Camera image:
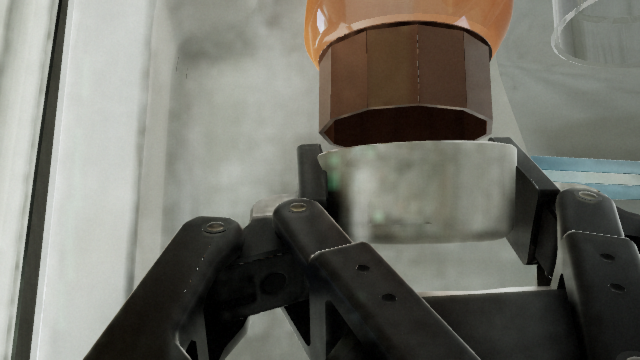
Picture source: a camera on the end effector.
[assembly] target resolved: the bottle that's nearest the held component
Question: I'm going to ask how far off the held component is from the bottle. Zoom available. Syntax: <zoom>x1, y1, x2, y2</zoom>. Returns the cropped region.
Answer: <zoom>240, 20, 560, 340</zoom>
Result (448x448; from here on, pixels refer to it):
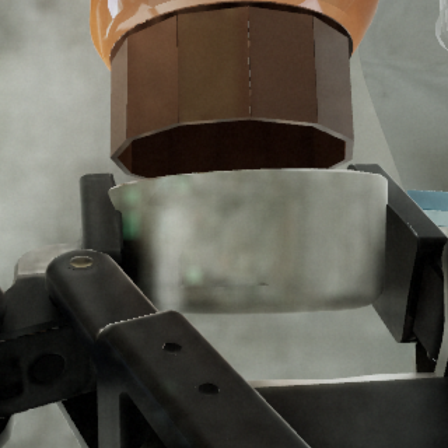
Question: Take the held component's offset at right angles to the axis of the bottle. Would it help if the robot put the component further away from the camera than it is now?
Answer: No
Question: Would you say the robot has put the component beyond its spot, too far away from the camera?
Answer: Yes
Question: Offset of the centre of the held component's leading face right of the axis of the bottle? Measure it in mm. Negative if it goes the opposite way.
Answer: 2.5
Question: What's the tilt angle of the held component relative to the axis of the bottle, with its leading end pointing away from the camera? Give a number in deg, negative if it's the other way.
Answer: -8
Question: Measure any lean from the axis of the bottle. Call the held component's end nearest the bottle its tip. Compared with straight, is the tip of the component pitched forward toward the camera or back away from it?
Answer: The tip is pitched forward toward the camera.
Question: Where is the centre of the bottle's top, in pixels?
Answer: x=230, y=159
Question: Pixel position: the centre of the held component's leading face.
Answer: x=243, y=186
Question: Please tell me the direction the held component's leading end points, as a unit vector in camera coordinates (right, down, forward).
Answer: [-0.02, -1.00, 0.06]
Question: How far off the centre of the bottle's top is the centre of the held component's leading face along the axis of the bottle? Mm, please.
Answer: 5.1 mm
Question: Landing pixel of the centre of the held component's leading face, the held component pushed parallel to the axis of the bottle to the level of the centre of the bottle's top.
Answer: x=242, y=162
